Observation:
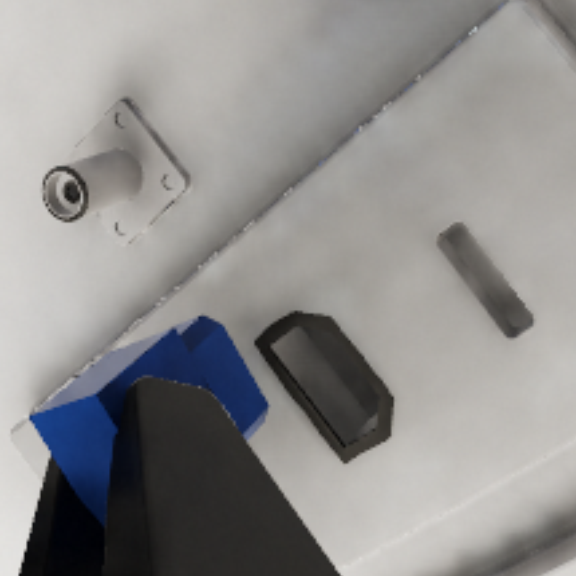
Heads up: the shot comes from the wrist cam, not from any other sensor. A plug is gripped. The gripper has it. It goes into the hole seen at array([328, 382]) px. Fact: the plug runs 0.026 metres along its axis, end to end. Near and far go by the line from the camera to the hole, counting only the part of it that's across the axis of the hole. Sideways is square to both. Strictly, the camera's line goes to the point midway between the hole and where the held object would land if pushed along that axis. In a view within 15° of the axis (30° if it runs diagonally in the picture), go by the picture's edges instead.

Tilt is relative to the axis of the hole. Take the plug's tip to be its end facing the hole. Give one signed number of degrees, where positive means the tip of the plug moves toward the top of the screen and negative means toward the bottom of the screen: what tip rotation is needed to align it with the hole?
-4
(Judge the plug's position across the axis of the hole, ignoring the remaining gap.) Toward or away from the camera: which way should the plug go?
Toward the camera
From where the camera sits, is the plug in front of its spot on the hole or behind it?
behind
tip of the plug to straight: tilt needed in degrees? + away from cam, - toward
+8°
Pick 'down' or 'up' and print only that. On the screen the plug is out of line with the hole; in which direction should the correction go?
down
